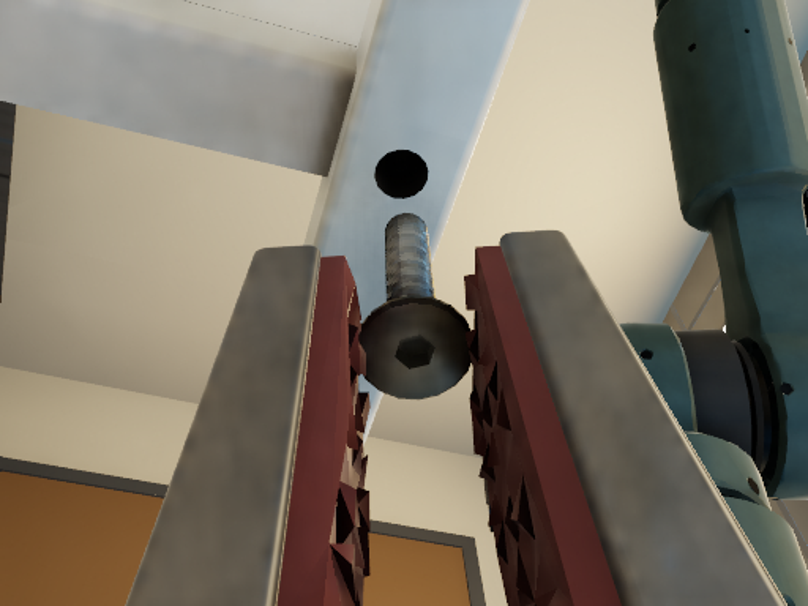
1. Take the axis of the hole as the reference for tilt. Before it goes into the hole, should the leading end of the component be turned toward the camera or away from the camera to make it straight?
toward
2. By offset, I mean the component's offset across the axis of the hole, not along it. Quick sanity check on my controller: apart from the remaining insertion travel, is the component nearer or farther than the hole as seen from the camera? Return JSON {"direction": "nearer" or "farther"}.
{"direction": "farther"}
